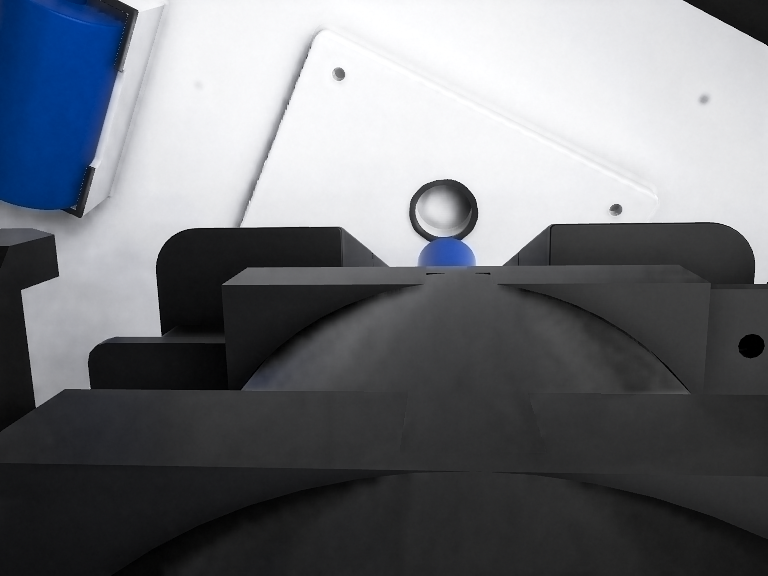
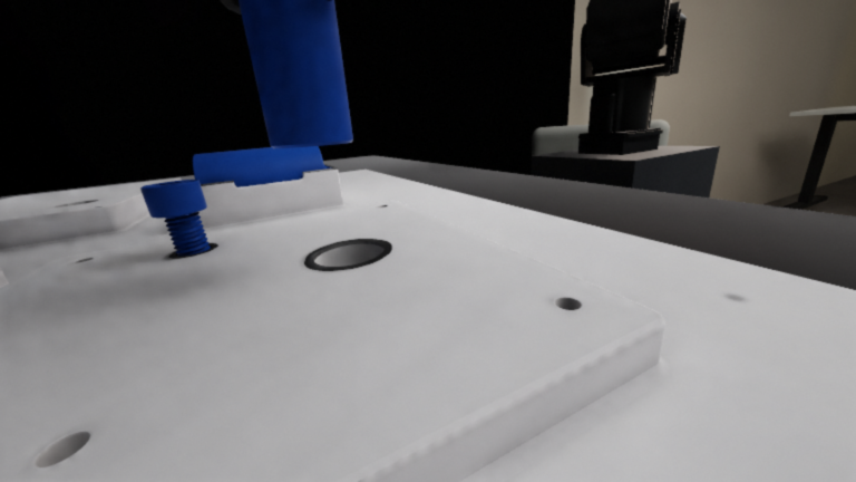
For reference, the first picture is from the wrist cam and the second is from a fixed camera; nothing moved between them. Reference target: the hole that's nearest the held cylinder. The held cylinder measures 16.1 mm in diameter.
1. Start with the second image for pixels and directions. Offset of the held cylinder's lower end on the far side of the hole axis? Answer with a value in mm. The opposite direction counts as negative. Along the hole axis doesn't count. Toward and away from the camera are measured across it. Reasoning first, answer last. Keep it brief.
The second image: leading end at (313, 145), hole at (349, 252)
The first image: leading end at (446, 264), hole at (443, 212)
Let g be the gap along the axis, d the offset away from the second image's camera, and s the offset to the right in the second image
s ≈ -3.5 mm
In the second image it looks 22.9 mm out along the axis: 0.94 g + 0.33 d + 0.01 s = 22.9
In the first image it looks 2.0 mm across the axis (right is positive): -0.85 d + 0.52 s = 2.0
Solving: g = 26.0 mm, d = -4.5 mm
Answer: -4.5

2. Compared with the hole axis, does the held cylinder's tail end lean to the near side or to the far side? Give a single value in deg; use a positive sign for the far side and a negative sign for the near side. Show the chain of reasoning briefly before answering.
If it were straight, the held cylinder would be seen about 89° from end-on
It's seen about 89° from end-on
Its tail end leans 89 - 89 = 0°
Answer: 0
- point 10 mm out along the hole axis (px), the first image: (442, 224)
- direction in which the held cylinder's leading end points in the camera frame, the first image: [0.08, -0.45, 0.89]
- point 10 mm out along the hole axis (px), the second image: (342, 213)
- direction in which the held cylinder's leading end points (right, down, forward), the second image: [0.07, 0.94, 0.33]
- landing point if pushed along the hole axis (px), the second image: (335, 261)
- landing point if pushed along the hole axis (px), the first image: (448, 228)

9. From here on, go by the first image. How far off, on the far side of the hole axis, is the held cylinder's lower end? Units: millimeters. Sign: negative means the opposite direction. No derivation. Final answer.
5.3

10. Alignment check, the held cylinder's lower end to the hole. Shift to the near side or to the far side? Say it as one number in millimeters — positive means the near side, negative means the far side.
5.3
